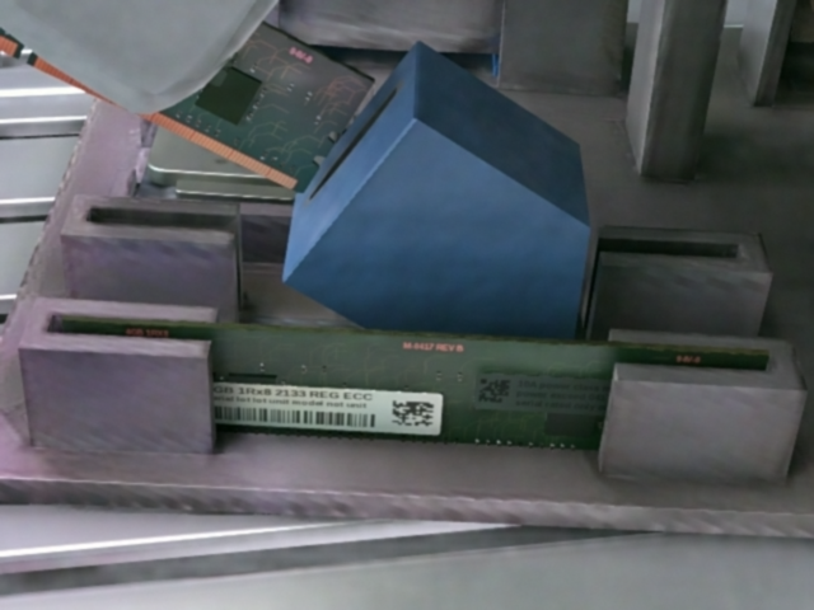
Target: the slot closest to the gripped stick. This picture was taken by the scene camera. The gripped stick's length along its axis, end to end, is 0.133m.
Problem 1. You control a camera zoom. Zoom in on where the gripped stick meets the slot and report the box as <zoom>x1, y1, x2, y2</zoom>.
<zoom>180, 50, 460, 330</zoom>
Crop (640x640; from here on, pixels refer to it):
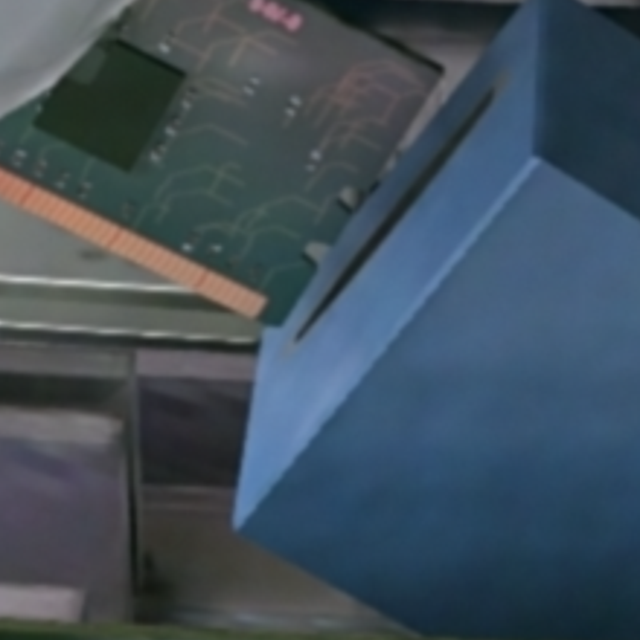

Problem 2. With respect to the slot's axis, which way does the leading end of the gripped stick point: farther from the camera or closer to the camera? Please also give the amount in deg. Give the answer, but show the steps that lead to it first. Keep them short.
If it were straight, the gripped stick would be seen about 76° from end-on
It's seen about 79° from end-on
Its tail end leans 79 - 76 = 3° farther from the camera, so its leading end points closer to the camera
So: 3 degrees closer

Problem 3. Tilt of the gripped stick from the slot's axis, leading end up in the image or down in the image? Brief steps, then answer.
Leading end at [360, 202]
20 mm back along its center line: [155, 100]
If it were straight, that would be at [165, 84]
The difference has a component of 18.8 px down in the image
At about 11.63 px/mm, that's 18.8 / 11.63 = 1.6 mm
Its tail end leans asin(1.6 / 20) = 5° that way, so its leading end points up in the image
So: up

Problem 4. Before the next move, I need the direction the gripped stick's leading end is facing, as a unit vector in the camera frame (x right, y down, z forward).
[0.87, 0.41, 0.29]

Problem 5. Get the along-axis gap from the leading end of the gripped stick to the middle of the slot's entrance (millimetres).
3.3

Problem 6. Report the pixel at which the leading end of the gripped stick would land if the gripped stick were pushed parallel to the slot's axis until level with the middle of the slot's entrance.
[391, 221]
